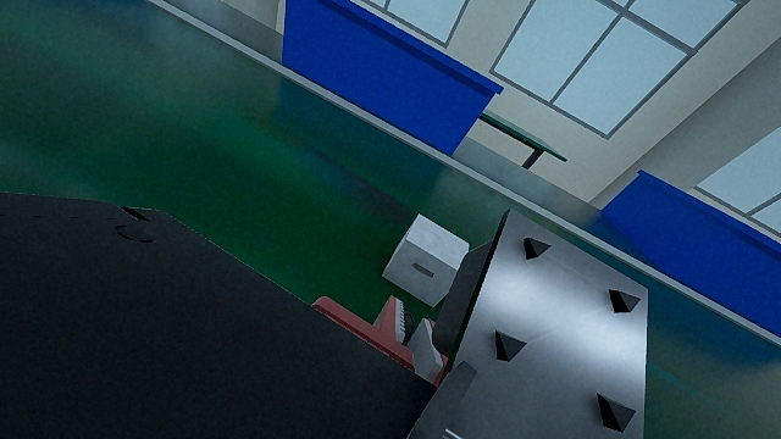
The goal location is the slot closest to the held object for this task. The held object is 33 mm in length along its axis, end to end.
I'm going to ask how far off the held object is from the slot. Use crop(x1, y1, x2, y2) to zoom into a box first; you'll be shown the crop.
crop(350, 250, 480, 380)
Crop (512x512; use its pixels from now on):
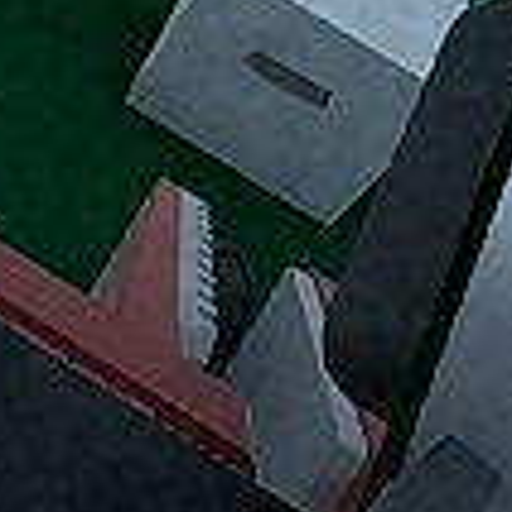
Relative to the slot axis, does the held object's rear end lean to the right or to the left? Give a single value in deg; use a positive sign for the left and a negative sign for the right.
5
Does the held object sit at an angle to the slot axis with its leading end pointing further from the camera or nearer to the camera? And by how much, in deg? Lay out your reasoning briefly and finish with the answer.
Leading end at [226, 239]
10 mm back along its center line: [198, 304]
If it were straight, that would be at [207, 297]
The difference has a component of 13.4 px further from the camera
At about 4.56 px/mm, that's 13.4 / 4.56 = 2.9 mm
Its rear end leans asin(2.9 / 10) = 17° that way, so its leading end points nearer to the camera
So: 17 deg nearer
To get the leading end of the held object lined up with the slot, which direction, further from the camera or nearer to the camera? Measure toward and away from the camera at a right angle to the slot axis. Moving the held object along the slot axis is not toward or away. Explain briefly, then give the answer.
Leading end at [226, 239], slot at [287, 80]
Gap along the axis ≈ 32.7 mm
Pushed straight in, it lands at [277, 91]
Its miss has a component of 13.7 px further from the camera
Scale that way ≈ 4.37 px/mm
Offset = 13.7 / 4.37 = 3.1 mm
So: nearer
